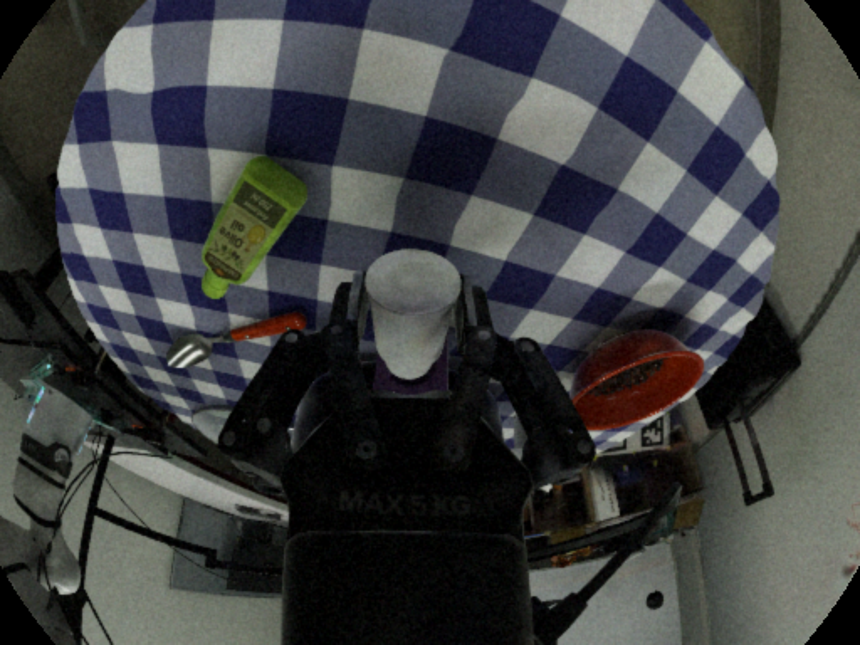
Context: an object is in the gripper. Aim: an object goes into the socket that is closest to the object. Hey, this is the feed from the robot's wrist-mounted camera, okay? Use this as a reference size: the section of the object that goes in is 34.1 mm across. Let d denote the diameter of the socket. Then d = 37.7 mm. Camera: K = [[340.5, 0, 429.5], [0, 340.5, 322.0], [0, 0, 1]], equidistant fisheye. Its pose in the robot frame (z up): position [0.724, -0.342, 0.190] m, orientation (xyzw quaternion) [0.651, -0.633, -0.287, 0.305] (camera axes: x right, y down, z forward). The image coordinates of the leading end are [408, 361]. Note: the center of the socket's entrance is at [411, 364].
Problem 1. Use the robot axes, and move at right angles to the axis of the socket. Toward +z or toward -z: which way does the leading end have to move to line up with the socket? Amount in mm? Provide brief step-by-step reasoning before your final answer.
Move to the right ≈ 1.6 mm, along [0.11, -0.97, -0.21]
Move away from the viewer ≈ 21.7 mm, along [-0.02, 0.20, -0.98]
z: 1.6 × -0.21 + 21.7 × -0.98 = -21.6 mm
Answer: -z, 21.6 mm
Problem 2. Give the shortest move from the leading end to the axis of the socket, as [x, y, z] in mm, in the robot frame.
[-0.3, 2.9, -21.5]
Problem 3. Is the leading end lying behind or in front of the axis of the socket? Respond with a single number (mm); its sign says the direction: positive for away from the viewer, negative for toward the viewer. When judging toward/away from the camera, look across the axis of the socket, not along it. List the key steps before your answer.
Leading end at [408, 361], socket at [411, 364]
Gap along the axis ≈ 36.5 mm
Pushed straight in, it lands at [415, 389]
Its miss has a component of 24.8 px toward the viewer
Scale that way ≈ 1.15 px/mm
Offset = 24.8 / 1.15 = 21.6 mm
Answer: -21.6
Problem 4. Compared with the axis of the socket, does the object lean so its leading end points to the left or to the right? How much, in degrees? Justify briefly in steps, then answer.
Leading end at [408, 361]
50 mm back along its center line: [411, 307]
If it were straight, that would be at [396, 307]
The difference has a component of 15.1 px to the right
At about 1.93 px/mm, that's 15.1 / 1.93 = 7.8 mm
Its tail end leans asin(7.8 / 50) = 9° that way, so its leading end points to the left
Answer: Left, 9°
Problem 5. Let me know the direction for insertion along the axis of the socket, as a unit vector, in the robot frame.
[-0.99, -0.11, 0.00]
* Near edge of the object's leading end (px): [412, 380]
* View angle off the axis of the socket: 34°
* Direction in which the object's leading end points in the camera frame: [-0.08, 0.65, 0.76]
